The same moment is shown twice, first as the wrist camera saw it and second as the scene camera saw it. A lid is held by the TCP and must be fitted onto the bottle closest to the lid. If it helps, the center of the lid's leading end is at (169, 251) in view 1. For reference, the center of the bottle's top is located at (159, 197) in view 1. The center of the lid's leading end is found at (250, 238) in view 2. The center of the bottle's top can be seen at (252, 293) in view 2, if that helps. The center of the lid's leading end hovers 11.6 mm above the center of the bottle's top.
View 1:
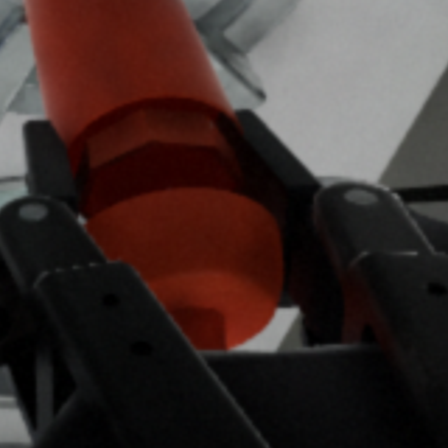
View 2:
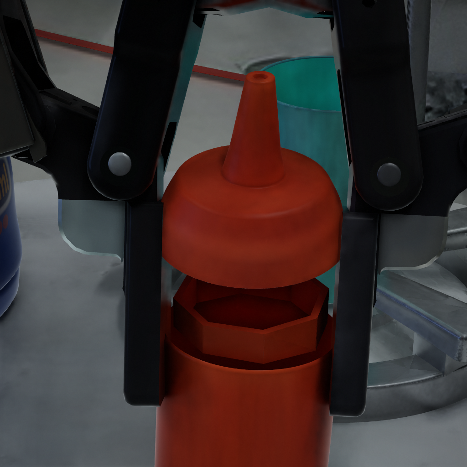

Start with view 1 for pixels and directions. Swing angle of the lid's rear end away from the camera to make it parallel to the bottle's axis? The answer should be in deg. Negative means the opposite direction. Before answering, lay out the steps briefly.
Leading end at (169, 251)
10 mm back along its center line: (180, 305)
If it were straight, that would be at (181, 302)
The difference has a component of 2.4 px further from the camera
At about 3.54 px/mm, that's 2.4 / 3.54 = 0.7 mm
Its rear end leans asin(0.7 / 10) = 4° that way, so its leading end points nearer to the camera
Final answer: -4
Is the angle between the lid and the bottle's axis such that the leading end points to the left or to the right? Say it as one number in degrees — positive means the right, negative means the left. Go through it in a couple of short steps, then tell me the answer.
Leading end at (169, 251)
10 mm back along its center line: (180, 305)
If it were straight, that would be at (181, 302)
The difference has a component of 1.2 px to the left
At about 6.46 px/mm, that's 1.2 / 6.46 = 0.2 mm
Its rear end leans asin(0.2 / 10) = 1° that way, so its leading end points to the right
Final answer: 1
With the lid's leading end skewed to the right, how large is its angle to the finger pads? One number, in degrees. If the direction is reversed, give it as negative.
1
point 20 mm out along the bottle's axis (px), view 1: (183, 293)
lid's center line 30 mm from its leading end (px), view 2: (252, 90)
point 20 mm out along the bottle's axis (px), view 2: (254, 197)
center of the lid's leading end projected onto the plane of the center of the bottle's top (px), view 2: (249, 293)
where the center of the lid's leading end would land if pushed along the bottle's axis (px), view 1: (156, 198)
